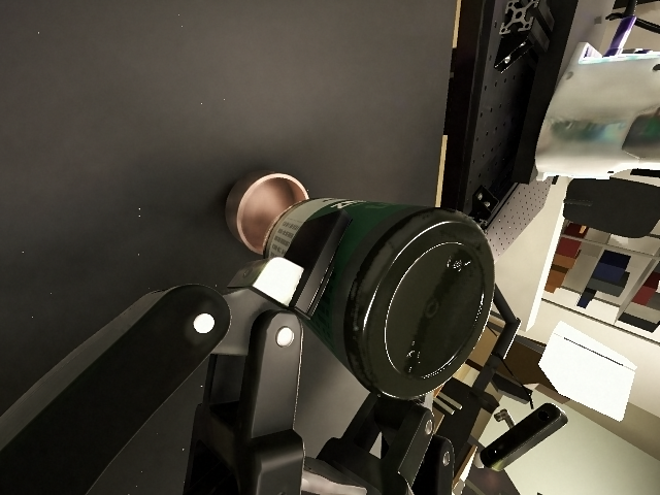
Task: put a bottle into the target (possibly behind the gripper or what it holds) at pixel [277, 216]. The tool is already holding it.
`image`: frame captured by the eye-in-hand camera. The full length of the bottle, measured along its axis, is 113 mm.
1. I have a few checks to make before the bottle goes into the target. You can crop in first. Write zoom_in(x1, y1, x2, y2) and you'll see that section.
zoom_in(150, 40, 490, 380)
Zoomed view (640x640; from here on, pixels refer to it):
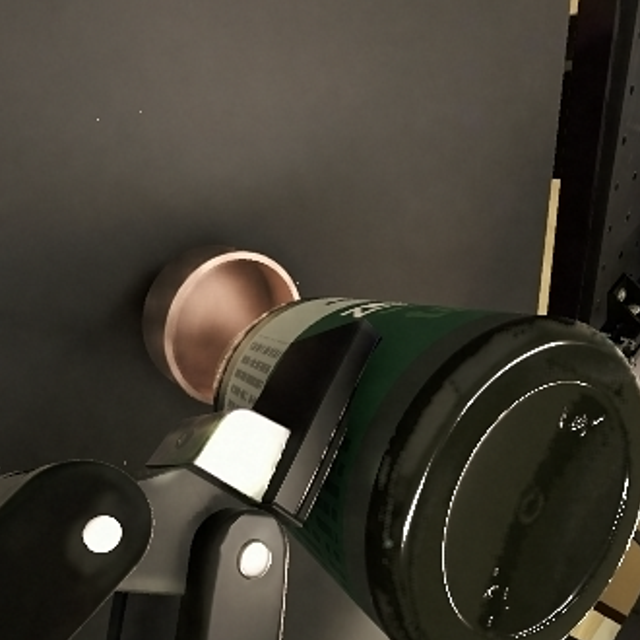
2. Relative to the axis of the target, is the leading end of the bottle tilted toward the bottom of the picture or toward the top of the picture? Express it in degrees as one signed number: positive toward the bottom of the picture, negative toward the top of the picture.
2
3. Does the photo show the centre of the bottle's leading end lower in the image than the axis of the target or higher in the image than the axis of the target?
Lower
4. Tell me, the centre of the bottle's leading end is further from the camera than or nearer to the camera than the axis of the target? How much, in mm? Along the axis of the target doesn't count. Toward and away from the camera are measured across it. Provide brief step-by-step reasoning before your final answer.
Leading end at (279, 385), target at (240, 332)
Gap along the axis ≈ 8.9 mm
Pushed straight in, it lands at (265, 377)
Its miss has a component of 42.8 px further from the camera
Scale that way ≈ 2.29 px/mm
Offset = 42.8 / 2.29 = 18.7 mm
Answer: 18.7 mm further
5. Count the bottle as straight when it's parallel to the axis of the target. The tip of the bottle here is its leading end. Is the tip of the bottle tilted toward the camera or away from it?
away
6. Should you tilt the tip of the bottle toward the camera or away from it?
toward
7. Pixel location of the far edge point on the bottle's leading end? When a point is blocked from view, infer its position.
(331, 410)
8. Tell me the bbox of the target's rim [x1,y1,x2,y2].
[170, 258, 297, 400]
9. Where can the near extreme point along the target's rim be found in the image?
(180, 299)
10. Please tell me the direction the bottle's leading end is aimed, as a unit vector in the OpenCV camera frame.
[-0.49, -0.19, 0.85]
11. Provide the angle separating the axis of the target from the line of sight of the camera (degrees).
35
